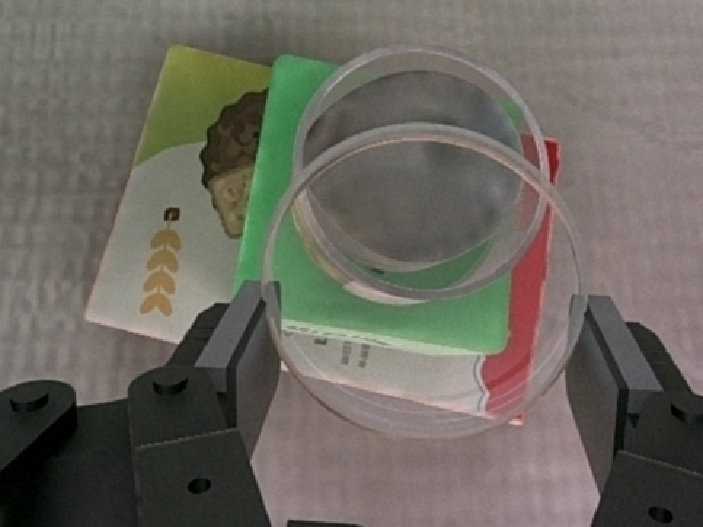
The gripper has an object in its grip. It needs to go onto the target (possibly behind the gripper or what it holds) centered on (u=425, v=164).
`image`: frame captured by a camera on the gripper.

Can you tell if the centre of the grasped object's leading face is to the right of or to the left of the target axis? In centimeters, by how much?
0.43 cm left

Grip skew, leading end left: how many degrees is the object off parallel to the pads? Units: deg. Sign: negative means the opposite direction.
1

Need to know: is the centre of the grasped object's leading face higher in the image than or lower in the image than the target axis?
lower

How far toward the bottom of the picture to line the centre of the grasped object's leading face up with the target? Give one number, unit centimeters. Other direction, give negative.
-2.51

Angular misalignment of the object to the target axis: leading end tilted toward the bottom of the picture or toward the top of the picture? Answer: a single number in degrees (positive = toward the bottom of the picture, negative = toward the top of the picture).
17

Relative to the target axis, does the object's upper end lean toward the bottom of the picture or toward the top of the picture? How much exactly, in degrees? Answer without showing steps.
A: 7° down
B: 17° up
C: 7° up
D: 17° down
B
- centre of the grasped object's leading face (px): (421, 271)
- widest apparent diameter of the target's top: 266 px
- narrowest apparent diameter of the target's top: 250 px
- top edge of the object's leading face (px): (416, 136)
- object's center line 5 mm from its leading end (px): (422, 261)
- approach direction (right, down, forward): [-0.15, 0.31, 0.94]
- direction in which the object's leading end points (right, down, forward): [0.03, 0.57, 0.82]
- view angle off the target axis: 19°
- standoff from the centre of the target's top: 1.31 cm
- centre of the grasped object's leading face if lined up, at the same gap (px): (439, 149)
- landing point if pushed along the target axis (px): (408, 278)
